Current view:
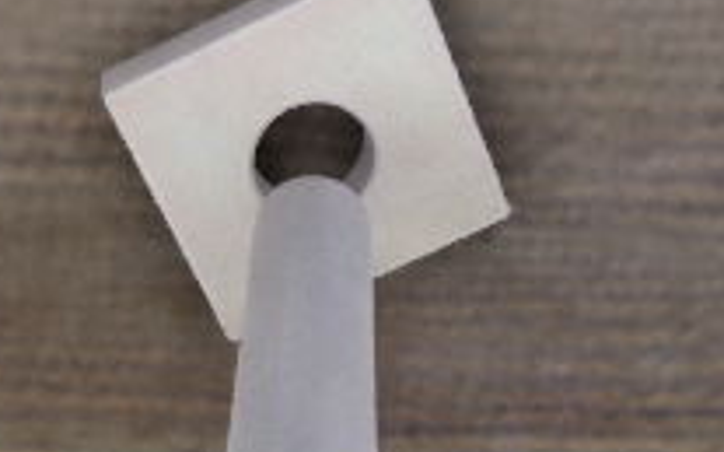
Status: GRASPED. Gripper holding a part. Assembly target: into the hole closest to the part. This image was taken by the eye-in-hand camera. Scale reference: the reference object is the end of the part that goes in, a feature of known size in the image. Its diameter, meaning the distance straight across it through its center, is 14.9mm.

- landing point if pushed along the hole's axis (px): [284, 141]
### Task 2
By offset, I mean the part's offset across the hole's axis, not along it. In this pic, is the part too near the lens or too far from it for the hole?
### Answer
Too near
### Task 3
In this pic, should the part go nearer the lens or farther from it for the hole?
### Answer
Farther
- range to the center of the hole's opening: 24.6 cm
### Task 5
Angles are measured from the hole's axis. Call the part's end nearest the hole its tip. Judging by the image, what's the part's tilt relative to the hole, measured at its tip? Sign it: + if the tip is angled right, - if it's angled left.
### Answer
8.7°
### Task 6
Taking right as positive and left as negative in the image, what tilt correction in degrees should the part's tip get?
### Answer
-8.7°
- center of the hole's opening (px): [314, 163]
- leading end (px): [312, 230]
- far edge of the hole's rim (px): [331, 216]
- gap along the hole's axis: 29.0 mm
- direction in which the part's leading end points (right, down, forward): [0.07, -0.57, 0.82]
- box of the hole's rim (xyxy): [254, 103, 373, 219]
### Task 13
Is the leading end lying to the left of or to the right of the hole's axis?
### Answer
left
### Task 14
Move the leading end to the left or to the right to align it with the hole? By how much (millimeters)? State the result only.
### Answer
3.0 mm right
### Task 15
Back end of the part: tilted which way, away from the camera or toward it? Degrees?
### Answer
Toward the camera, 3.8°
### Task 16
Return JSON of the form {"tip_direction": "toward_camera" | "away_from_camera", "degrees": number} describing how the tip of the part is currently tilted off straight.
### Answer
{"tip_direction": "away_from_camera", "degrees": 3.8}
